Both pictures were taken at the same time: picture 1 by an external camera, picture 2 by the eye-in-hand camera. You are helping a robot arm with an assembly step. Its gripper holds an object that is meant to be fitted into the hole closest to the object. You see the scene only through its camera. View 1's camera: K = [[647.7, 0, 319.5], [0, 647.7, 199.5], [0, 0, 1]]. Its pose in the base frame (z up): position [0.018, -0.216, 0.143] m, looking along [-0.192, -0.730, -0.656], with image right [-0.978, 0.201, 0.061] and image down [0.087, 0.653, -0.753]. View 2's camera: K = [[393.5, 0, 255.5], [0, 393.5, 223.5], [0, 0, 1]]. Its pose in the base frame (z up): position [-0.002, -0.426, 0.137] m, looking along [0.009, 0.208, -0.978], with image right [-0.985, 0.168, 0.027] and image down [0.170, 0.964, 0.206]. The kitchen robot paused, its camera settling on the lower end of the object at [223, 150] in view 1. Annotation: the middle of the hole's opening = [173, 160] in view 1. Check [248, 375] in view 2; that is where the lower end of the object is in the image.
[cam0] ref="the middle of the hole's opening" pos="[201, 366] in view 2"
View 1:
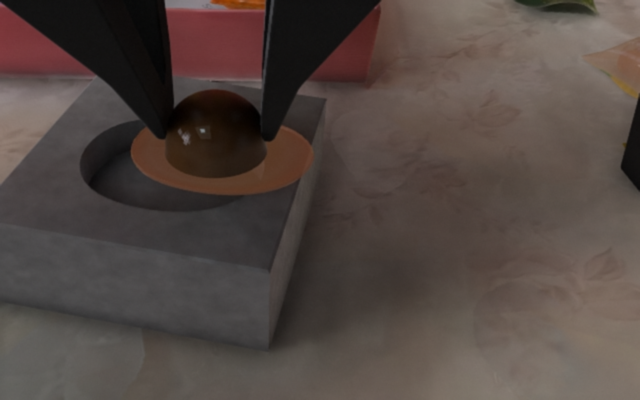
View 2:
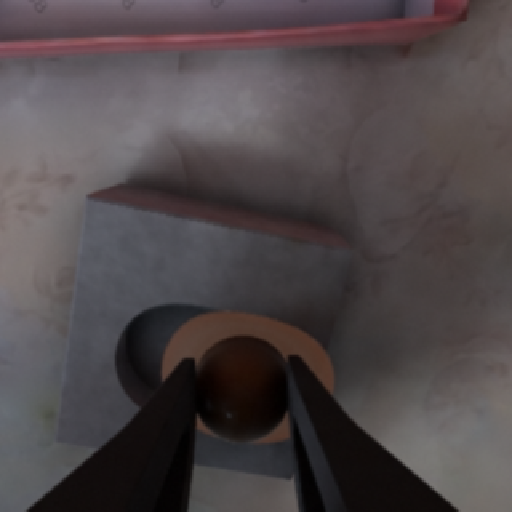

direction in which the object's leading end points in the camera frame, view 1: [-0.06, 0.80, 0.59]
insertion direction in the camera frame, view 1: [-0.06, 0.75, 0.66]
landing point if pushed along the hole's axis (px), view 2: [248, 367]
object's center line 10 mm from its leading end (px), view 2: [248, 394]
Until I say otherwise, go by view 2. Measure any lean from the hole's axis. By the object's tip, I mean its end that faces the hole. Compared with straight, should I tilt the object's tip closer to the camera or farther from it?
Closer to the camera.
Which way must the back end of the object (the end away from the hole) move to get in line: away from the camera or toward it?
Away from the camera
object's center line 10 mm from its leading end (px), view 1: [222, 118]
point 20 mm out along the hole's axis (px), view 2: [192, 411]
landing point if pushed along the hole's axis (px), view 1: [224, 162]
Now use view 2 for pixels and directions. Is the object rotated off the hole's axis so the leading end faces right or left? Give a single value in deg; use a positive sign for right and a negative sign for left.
+1
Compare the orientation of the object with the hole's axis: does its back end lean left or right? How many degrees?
left, 1°
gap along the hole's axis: 4.2 mm
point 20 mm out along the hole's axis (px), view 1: [167, 98]
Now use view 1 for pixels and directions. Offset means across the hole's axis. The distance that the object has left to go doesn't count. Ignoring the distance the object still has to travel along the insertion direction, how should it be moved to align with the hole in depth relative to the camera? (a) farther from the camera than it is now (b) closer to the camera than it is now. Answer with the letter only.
a
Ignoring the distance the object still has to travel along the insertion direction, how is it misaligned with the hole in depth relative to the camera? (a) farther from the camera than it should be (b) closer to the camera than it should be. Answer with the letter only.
b
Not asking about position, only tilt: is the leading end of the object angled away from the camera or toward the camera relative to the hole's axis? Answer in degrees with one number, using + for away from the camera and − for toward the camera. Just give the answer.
-5
